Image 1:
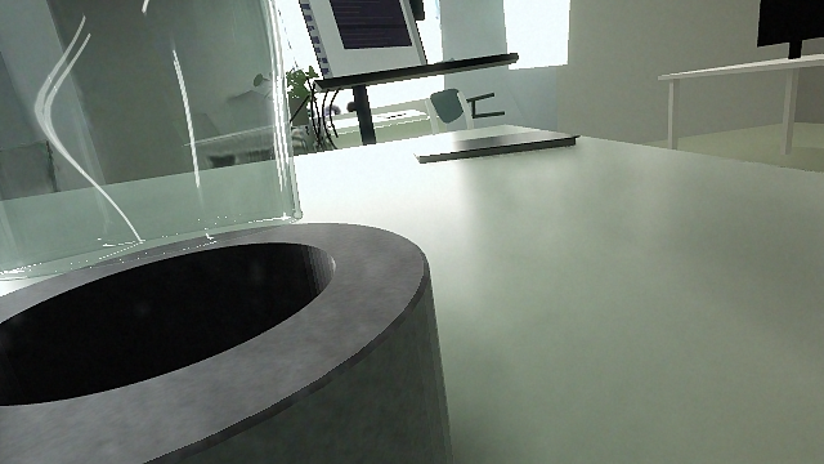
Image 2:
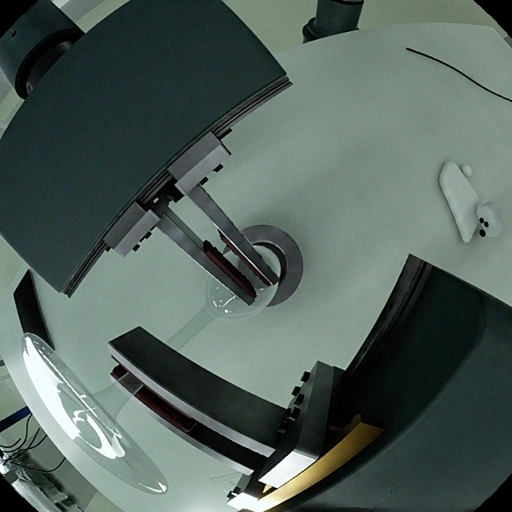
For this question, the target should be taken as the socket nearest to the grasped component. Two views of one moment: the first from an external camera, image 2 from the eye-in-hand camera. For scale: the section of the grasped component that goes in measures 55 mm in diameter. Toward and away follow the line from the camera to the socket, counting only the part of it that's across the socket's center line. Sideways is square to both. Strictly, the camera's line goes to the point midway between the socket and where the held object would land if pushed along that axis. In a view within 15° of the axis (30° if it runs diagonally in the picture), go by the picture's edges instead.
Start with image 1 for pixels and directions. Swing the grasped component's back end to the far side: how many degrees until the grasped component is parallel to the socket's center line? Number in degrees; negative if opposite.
-16

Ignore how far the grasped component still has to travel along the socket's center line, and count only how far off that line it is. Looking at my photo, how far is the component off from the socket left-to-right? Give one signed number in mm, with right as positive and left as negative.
+1.7 mm

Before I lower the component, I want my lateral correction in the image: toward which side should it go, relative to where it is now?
The left.

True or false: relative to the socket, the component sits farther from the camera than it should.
True

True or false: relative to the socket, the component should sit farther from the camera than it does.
False
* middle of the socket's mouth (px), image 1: (170, 296)
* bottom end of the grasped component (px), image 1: (166, 248)
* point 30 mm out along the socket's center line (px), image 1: (117, 124)
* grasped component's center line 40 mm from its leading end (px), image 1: (115, 29)
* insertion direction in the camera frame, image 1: [0.13, 0.95, 0.28]
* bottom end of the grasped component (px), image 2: (258, 268)
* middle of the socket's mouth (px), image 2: (261, 266)
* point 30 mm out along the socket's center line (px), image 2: (259, 267)
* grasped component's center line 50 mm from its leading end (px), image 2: (243, 281)
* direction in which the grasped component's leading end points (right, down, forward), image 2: [0.27, -0.18, 0.95]
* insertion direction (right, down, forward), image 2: [0.09, 0.02, 1.00]
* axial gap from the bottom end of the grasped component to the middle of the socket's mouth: 8.0 mm
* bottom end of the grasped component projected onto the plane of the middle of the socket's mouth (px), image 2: (258, 268)
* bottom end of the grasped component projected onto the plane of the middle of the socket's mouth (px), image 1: (179, 289)

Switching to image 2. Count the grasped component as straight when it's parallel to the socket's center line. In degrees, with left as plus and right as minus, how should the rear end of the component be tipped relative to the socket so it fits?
-10°

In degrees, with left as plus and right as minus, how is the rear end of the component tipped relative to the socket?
+10°
